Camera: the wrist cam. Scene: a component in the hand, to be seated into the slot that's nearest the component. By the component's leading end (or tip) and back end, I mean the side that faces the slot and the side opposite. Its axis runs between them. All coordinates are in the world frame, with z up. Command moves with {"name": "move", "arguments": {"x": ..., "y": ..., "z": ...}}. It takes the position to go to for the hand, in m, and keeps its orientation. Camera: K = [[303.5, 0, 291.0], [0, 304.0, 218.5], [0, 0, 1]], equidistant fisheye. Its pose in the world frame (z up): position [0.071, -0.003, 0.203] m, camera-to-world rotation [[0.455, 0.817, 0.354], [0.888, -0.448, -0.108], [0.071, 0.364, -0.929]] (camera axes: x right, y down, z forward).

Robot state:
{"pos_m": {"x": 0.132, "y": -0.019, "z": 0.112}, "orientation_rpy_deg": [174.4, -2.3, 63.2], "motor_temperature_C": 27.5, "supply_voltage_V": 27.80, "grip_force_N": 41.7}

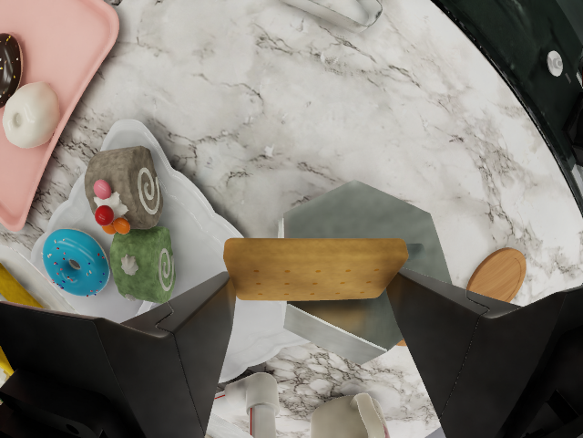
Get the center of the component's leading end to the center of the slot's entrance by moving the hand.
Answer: {"name": "move", "arguments": {"x": 0.142, "y": 0.012, "z": 0.090}}
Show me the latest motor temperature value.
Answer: 27.5 C
